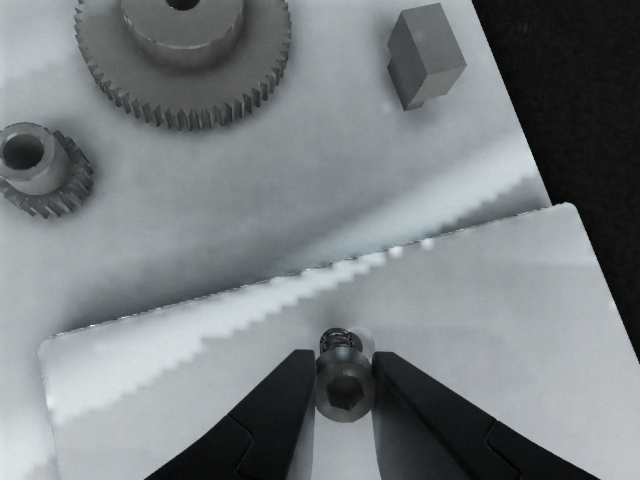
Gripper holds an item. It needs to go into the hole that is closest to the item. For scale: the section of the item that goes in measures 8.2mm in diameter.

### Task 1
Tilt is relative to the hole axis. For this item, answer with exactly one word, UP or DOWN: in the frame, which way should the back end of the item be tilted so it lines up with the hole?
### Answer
UP
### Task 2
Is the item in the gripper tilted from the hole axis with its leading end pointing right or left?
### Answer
Right
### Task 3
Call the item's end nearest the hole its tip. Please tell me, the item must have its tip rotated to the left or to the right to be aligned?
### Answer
To the left.
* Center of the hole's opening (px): (357, 344)
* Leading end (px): (336, 343)
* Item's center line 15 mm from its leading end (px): (340, 366)
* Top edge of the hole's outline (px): (357, 326)
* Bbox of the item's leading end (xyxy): [319, 326, 353, 359]
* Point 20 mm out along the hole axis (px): (376, 339)
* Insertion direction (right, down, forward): [-0.14, 0.25, 0.96]
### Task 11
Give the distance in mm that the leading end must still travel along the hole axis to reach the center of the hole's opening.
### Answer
Unclear when looking along the axis: roughly 1 to 16 mm. A look from the side would settle it.
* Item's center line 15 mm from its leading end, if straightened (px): (348, 338)
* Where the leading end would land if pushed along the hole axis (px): (331, 344)
